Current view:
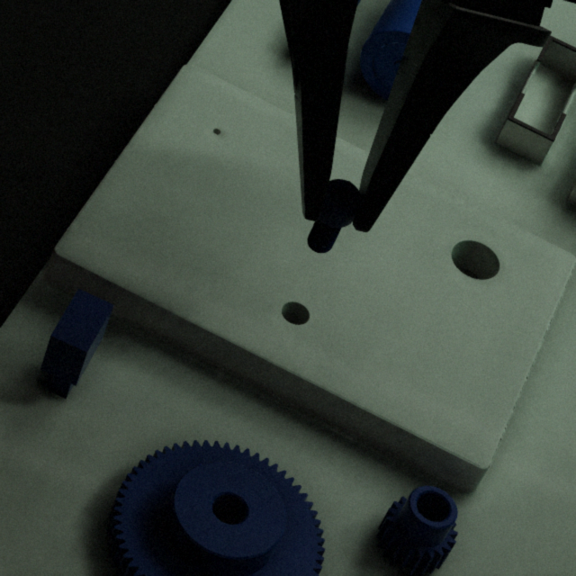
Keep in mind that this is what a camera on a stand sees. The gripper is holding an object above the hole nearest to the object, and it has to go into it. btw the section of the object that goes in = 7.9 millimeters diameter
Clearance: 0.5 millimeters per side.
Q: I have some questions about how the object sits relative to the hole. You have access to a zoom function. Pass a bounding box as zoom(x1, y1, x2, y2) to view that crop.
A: zoom(200, 140, 410, 350)
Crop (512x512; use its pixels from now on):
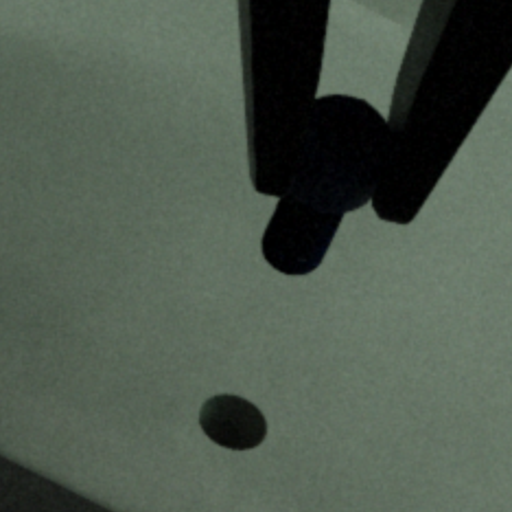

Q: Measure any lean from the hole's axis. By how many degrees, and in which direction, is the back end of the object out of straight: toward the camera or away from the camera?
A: 13°, toward the camera

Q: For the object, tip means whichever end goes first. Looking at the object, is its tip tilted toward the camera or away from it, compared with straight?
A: away

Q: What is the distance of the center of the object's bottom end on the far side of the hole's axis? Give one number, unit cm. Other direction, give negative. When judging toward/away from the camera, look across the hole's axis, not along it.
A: -0.20

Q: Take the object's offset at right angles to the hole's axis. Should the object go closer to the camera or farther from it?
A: Farther

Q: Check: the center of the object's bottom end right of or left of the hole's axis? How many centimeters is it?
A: 0.19 cm left

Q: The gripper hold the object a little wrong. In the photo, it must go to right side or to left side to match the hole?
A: Right side

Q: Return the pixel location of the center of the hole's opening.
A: (232, 421)

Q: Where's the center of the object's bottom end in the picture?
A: (291, 249)

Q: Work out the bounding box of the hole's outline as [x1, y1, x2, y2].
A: [199, 394, 265, 449]

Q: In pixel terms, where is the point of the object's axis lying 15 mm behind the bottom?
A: (319, 190)

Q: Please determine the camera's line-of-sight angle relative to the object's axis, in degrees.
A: 32

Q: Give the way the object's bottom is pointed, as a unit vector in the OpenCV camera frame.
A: [-0.21, 0.46, 0.86]

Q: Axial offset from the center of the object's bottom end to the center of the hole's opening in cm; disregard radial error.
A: 3.49 cm

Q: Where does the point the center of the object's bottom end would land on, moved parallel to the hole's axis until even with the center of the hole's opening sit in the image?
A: (214, 426)

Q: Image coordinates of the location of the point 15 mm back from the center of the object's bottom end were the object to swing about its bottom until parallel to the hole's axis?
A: (326, 169)
